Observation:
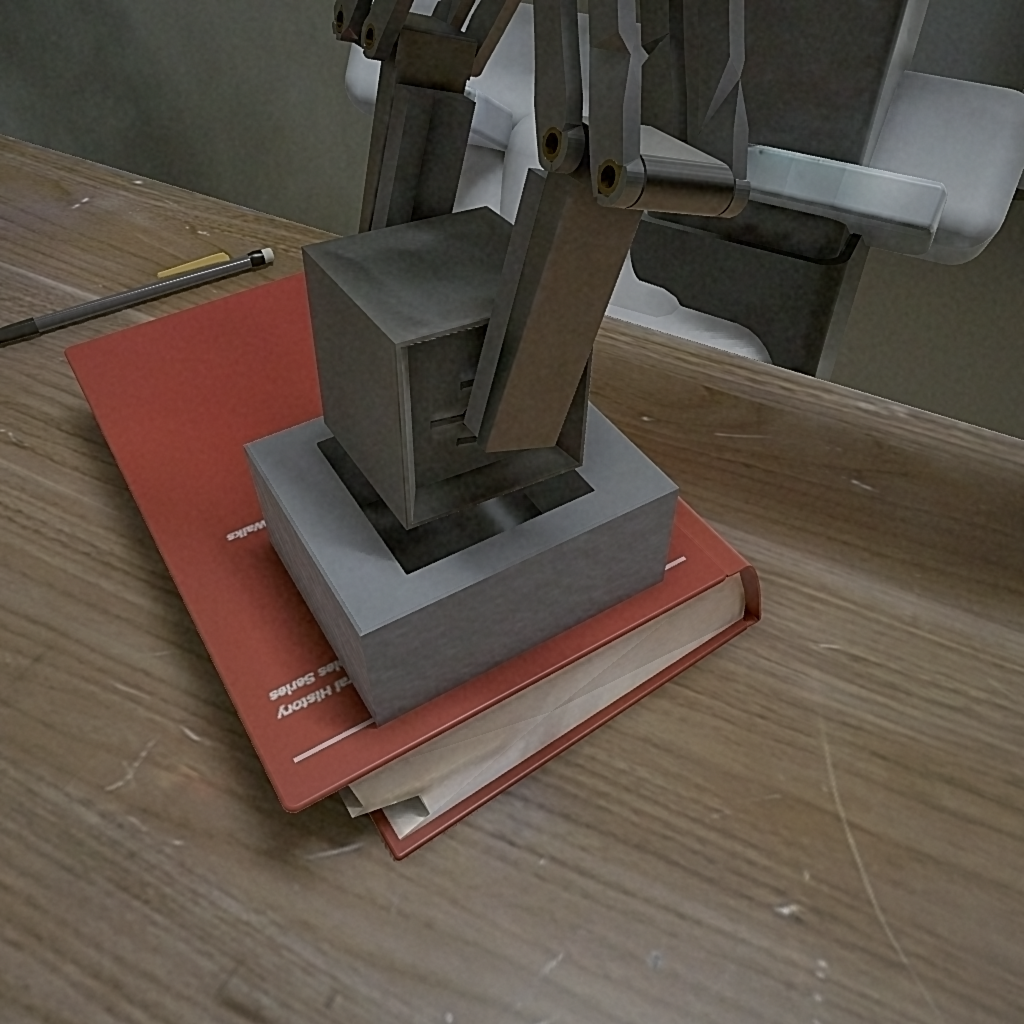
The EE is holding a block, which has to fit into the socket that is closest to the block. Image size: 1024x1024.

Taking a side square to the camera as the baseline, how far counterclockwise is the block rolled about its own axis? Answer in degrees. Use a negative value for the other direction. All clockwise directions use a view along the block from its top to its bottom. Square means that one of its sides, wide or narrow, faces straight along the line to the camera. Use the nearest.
27

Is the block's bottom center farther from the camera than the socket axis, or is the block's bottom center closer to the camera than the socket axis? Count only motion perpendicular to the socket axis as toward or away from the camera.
Farther

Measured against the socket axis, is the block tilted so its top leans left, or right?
Right

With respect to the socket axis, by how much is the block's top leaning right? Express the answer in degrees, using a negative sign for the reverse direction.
2

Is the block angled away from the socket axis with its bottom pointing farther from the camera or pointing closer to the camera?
Closer
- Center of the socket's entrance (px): (451, 466)
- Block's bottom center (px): (450, 443)
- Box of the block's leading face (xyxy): [323, 373, 583, 530]
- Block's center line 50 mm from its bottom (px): (446, 281)
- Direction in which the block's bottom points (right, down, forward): [-0.02, 0.76, 0.65]
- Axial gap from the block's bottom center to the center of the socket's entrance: 7.5 mm
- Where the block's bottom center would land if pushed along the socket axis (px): (451, 463)
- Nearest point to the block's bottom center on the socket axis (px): (450, 446)
